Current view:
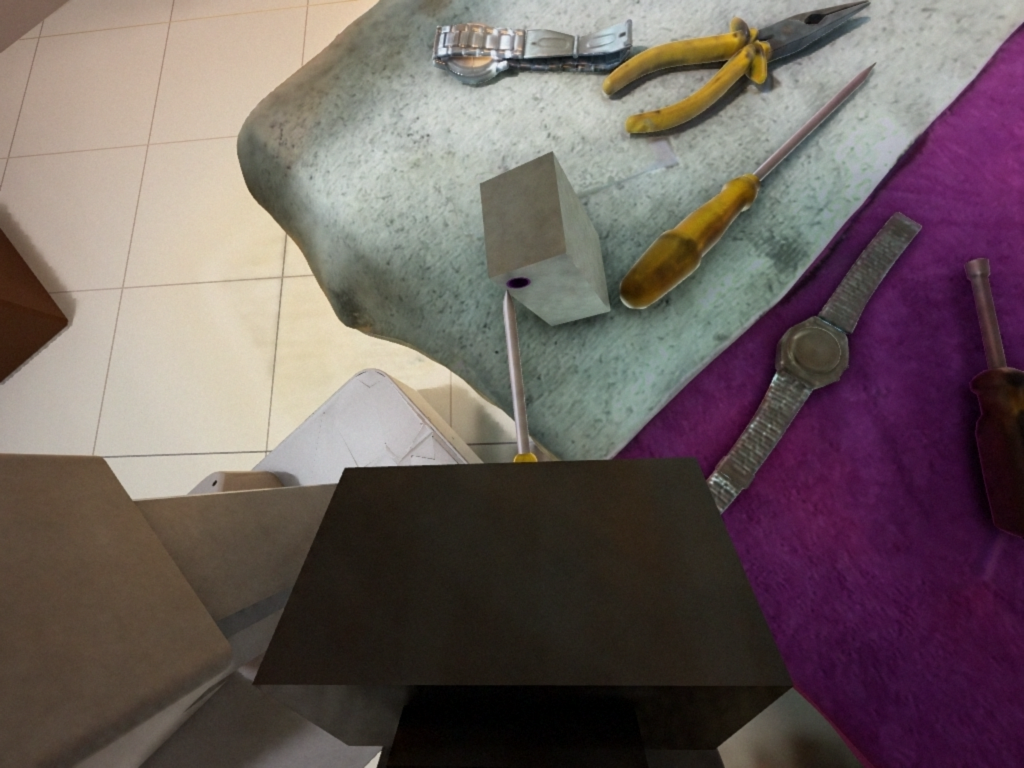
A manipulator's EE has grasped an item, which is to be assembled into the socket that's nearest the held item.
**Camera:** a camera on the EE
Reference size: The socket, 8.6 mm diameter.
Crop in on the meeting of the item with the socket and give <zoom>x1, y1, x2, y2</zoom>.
<zoom>450, 260, 550, 360</zoom>
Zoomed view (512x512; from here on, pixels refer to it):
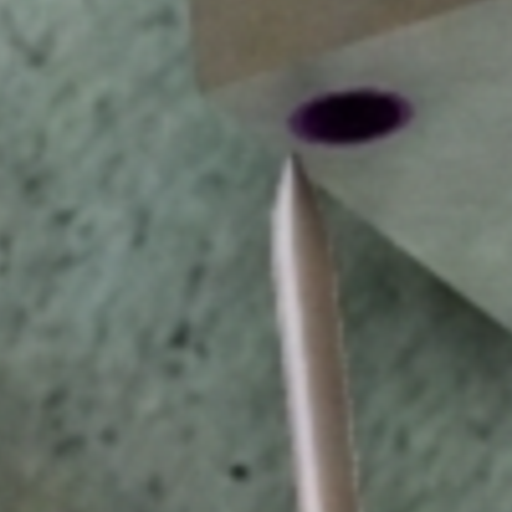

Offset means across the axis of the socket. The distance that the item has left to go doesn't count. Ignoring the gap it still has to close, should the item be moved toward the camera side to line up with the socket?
Yes

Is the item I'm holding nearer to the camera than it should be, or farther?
It's farther than it should be.

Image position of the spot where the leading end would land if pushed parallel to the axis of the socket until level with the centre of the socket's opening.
[289, 134]

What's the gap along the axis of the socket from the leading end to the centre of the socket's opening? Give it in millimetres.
1.8 mm

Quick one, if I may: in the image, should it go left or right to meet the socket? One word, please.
right

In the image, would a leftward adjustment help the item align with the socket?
No

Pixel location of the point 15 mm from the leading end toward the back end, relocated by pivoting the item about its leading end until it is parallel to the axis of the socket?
[308, 322]

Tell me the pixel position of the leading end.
[291, 154]

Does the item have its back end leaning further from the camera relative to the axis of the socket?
Yes

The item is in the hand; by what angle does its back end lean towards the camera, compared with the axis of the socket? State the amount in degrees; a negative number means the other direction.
-7

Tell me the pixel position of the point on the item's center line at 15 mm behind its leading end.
[309, 329]

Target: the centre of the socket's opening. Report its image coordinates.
[350, 118]

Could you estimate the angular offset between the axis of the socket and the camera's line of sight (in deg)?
64 degrees

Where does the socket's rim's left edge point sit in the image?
[299, 124]
